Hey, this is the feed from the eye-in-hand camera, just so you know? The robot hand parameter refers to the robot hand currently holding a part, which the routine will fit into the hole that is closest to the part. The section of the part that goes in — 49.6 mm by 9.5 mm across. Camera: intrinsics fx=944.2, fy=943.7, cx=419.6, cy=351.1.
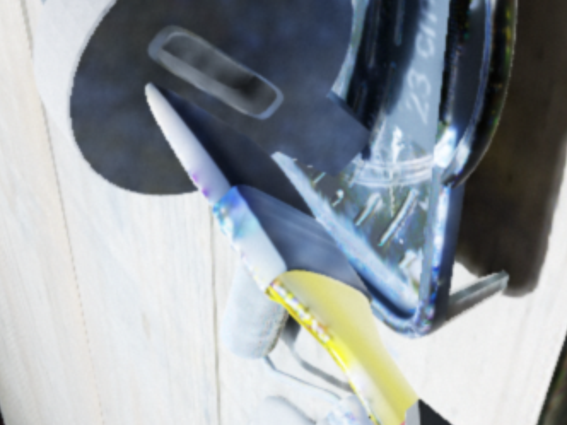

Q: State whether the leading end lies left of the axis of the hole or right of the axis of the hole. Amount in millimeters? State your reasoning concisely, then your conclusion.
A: Leading end at [204, 117], hole at [221, 76]
Gap along the axis ≈ 14.8 mm
Pushed straight in, it lands at [178, 84]
Its miss has a component of 39.1 px left
Scale that way ≈ 3.44 px/mm
Offset = 39.1 / 3.44 = 11.4 mm
So: 11.4 mm left

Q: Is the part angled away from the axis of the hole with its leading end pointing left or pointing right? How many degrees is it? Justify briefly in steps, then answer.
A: Leading end at [204, 117]
50 mm back along its center line: [289, 247]
If it were straight, that would be at [300, 240]
The difference has a component of 12.2 px left
At about 3.81 px/mm, that's 12.2 / 3.81 = 3.2 mm
Its rear end leans asin(3.2 / 50) = 4° that way, so its leading end points right
So: 4 degrees right

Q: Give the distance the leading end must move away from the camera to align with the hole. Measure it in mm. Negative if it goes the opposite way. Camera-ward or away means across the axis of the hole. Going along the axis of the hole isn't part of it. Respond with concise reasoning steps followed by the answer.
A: Leading end at [204, 117], hole at [221, 76]
Gap along the axis ≈ 14.8 mm
Pushed straight in, it lands at [178, 84]
Its miss has a component of 20.7 px toward the camera
Scale that way ≈ 2.4 px/mm
Offset = 20.7 / 2.4 = 8.6 mm
So: 8.6

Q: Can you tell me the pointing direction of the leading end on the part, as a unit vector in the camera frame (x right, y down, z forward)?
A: [-0.53, -0.77, 0.35]

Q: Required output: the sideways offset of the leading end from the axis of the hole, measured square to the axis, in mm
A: 14.3
